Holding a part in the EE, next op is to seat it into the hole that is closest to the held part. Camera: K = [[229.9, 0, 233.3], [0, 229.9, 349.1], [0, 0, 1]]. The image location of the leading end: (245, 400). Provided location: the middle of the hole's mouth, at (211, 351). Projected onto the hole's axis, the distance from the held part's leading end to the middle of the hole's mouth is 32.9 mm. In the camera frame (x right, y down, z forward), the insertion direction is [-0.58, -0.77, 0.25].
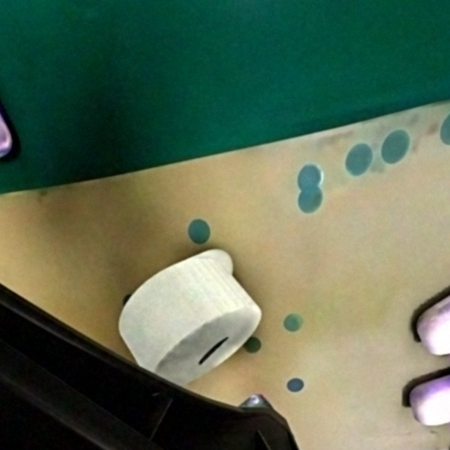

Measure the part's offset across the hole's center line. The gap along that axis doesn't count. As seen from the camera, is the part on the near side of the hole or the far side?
far

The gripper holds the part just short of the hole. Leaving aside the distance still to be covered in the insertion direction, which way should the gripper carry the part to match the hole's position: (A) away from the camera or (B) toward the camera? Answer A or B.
B
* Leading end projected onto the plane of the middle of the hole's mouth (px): (211, 353)
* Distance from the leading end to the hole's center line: 3.7 mm
